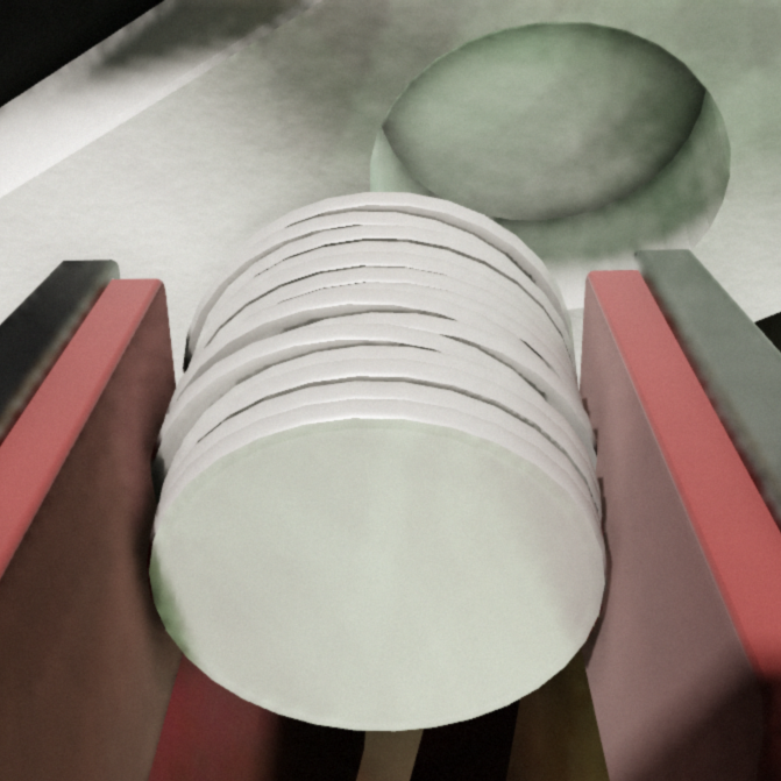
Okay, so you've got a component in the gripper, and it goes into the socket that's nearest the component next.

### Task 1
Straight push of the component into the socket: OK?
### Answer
No. Tilt the component's back end 8 degrees away from the camera, pivoting on its leading end. Shift the component 12.3 mm right and 1.3 mm away from the camera. Then slide it straight in.
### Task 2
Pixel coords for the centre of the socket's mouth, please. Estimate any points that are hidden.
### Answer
(548, 182)
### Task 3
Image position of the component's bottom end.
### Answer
(381, 358)
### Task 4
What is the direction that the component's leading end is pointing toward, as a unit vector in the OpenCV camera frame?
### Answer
[0.02, -0.65, 0.76]
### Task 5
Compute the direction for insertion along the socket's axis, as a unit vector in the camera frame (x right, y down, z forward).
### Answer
[0.04, -0.75, 0.66]
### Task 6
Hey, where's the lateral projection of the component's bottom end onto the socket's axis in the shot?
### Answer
(564, 367)
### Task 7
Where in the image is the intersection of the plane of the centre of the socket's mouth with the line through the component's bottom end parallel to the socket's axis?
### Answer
(390, 174)
